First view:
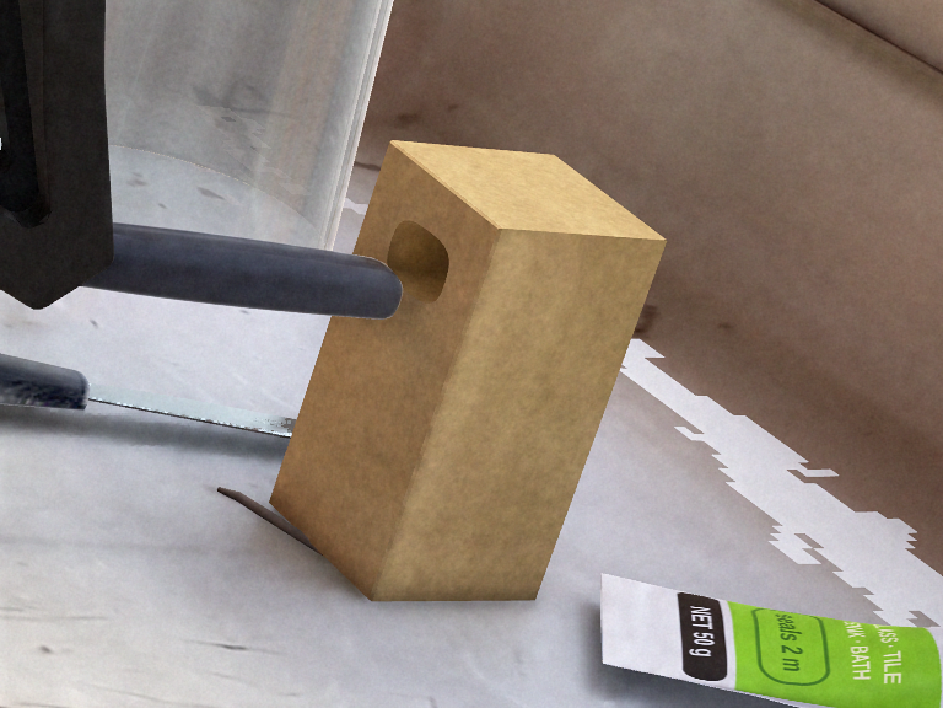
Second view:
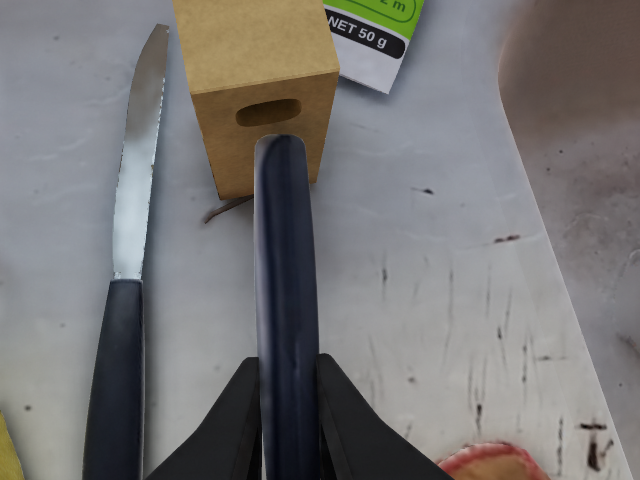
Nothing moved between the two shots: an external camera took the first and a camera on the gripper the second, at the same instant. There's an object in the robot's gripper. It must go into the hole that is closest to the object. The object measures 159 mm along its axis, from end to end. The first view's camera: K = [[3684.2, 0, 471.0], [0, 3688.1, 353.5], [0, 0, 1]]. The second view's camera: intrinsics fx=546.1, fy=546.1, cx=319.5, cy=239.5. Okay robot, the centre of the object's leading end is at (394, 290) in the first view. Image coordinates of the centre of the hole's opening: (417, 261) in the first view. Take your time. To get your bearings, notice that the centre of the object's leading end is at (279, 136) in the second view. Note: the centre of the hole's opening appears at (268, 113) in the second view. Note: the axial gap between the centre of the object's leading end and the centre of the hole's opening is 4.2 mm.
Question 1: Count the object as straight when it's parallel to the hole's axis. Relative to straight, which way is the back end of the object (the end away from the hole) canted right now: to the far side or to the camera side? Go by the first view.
Far side

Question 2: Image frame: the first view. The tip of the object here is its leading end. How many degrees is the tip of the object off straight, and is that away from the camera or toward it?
10°, toward the camera

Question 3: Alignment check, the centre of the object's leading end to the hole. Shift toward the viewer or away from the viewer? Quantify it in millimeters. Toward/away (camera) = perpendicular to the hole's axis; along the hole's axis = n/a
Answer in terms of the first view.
0.2 mm toward

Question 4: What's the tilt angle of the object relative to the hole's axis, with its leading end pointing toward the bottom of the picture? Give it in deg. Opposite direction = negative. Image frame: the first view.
3
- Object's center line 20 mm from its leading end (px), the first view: (282, 277)
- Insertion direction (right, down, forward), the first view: [0.78, 0.04, 0.62]
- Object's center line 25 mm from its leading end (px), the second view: (283, 235)
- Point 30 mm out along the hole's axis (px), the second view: (296, 231)
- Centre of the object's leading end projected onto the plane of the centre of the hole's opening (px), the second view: (276, 120)
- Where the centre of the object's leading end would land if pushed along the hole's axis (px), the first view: (415, 291)

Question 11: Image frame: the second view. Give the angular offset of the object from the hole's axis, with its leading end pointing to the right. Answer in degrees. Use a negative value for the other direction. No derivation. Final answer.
10

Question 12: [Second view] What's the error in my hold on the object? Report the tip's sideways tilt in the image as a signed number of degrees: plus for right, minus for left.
10°
